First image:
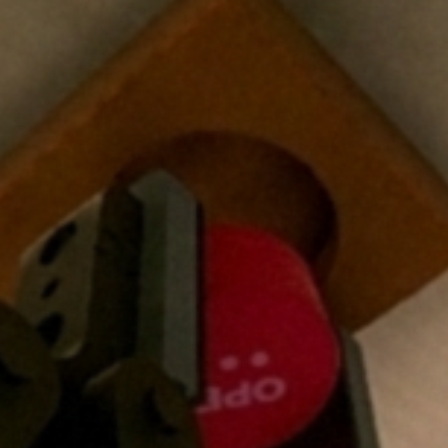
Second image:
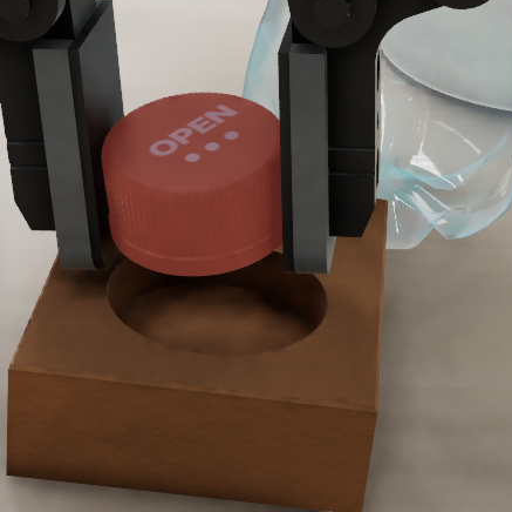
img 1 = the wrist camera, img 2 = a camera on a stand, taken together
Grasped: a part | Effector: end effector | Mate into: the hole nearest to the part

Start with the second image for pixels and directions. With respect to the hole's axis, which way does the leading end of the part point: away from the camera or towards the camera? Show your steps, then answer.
Leading end at (203, 217)
10 mm back along its center line: (197, 166)
If it were straight, that would be at (208, 160)
The difference has a component of 4.7 px towards the camera
At about 2.96 px/mm, that's 4.7 / 2.96 = 1.6 mm
Its rear end leans asin(1.6 / 10) = 9° that way, so its leading end points away from the camera
=> away

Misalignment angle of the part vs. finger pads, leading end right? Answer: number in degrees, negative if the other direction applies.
0

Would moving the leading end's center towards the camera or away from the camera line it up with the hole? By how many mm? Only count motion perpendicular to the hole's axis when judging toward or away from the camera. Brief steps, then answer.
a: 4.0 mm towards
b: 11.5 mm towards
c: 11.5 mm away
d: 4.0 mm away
The second image: leading end at (203, 217), hole at (218, 293)
The first image: leading end at (212, 315), hole at (217, 239)
Let g be the gap along the axis, d the offset away from the second image's camera, and s the offset to the right in the second image
s ≈ -3.4 mm
In the second image it looks 11.7 mm out along the axis: 0.85 g + 0.53 d = 11.7
In the first image it looks 0.2 mm across the axis (right is positive): -0.62 d - 0.78 s = 0.2
Solving: g = 11.3 mm, d = 4.0 mm
=> a

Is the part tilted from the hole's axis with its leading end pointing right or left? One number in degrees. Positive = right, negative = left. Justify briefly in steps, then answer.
Leading end at (203, 217)
10 mm back along its center line: (197, 166)
If it were straight, that would be at (208, 160)
The difference has a component of 10.3 px left
At about 6.59 px/mm, that's 10.3 / 6.59 = 1.6 mm
Its rear end leans asin(1.6 / 10) = 9° that way, so its leading end points right
=> 9

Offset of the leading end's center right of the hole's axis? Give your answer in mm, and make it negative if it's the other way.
-3.4

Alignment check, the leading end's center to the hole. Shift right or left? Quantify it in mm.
right, 3.4 mm
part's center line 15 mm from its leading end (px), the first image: (233, 383)
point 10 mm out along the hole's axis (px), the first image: (214, 278)
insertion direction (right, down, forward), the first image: [0.04, -0.52, 0.85]
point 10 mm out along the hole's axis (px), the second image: (223, 239)
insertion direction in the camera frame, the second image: [-0.15, 0.87, 0.47]
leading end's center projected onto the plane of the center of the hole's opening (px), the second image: (198, 278)
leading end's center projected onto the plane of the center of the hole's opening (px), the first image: (216, 269)

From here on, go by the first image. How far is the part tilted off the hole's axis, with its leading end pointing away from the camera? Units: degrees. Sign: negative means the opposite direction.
2

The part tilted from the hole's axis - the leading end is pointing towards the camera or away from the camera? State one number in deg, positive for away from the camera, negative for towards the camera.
2

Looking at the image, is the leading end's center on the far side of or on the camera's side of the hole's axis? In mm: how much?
far side, 5.2 mm
